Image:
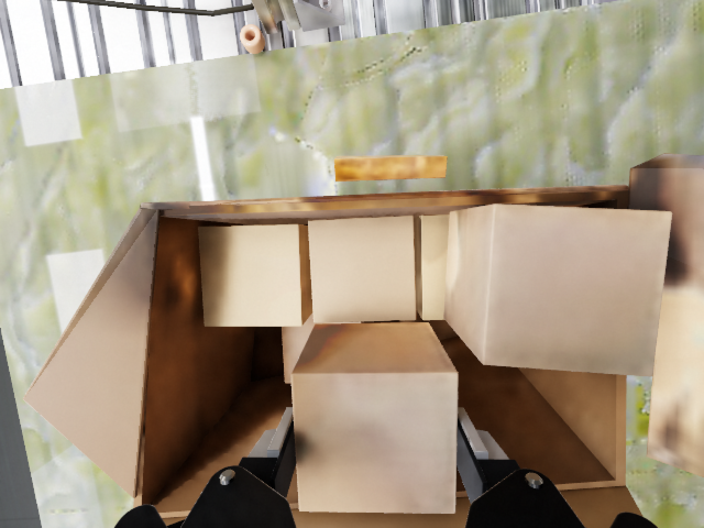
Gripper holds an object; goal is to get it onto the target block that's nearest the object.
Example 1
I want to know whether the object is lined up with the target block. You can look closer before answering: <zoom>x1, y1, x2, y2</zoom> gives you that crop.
<zoom>240, 250, 510, 520</zoom>
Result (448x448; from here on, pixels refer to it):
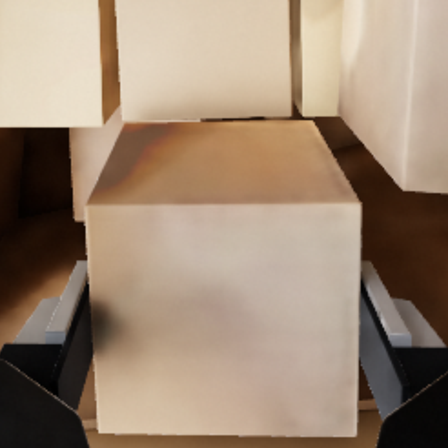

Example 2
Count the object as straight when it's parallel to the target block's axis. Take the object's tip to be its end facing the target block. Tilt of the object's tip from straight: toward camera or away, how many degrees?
Toward, 3°

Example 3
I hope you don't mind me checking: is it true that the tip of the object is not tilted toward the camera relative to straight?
No

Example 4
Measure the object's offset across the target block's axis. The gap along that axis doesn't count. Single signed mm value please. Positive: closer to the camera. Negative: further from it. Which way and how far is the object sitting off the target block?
12

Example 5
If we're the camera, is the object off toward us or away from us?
toward us

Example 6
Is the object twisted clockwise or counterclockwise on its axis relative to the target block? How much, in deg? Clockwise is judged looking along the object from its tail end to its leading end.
clockwise, 1°
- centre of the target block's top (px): (136, 161)
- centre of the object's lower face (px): (219, 205)
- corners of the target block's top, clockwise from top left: (66, 99), (201, 96), (206, 222), (73, 223)
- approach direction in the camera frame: [0.06, -0.09, 0.99]
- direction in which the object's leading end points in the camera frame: [0.04, -0.15, 0.99]
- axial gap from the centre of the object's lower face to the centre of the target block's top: 50 mm
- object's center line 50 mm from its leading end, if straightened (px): (219, 297)
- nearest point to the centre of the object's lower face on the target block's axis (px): (112, 213)
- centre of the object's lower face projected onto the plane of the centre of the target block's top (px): (219, 154)
